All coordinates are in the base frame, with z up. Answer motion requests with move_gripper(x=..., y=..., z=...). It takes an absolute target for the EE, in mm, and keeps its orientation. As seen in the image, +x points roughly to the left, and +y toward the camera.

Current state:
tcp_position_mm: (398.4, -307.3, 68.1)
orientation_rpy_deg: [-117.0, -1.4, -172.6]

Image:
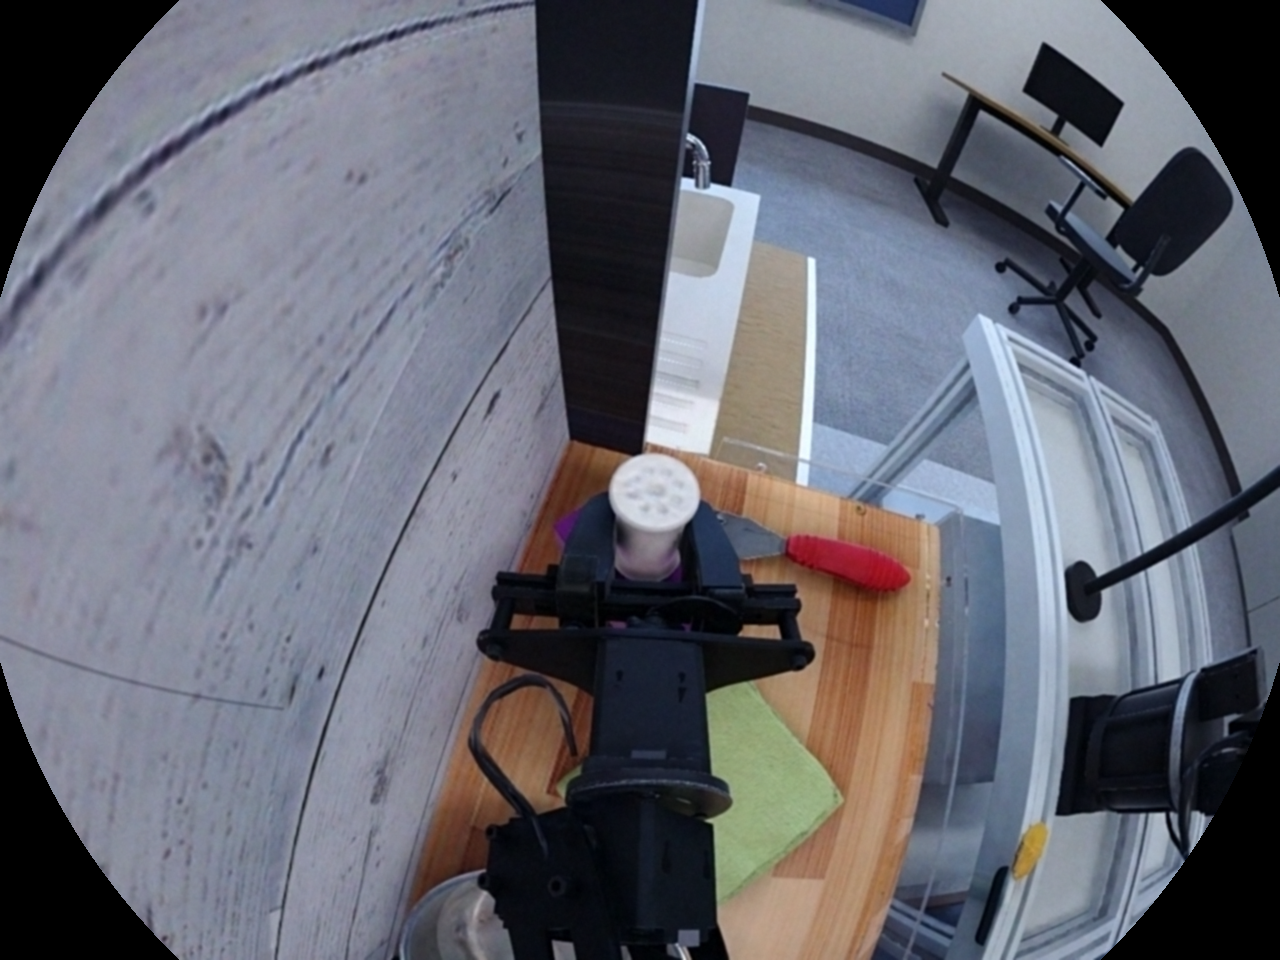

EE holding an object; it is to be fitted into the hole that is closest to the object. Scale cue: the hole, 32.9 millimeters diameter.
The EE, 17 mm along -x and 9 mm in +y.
move_gripper(x=381.4, y=-298.3, z=68.1)
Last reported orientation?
[-117.0, -1.4, -172.6]
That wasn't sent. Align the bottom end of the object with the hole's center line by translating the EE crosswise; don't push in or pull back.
move_gripper(x=398.4, y=-309.6, z=68.1)
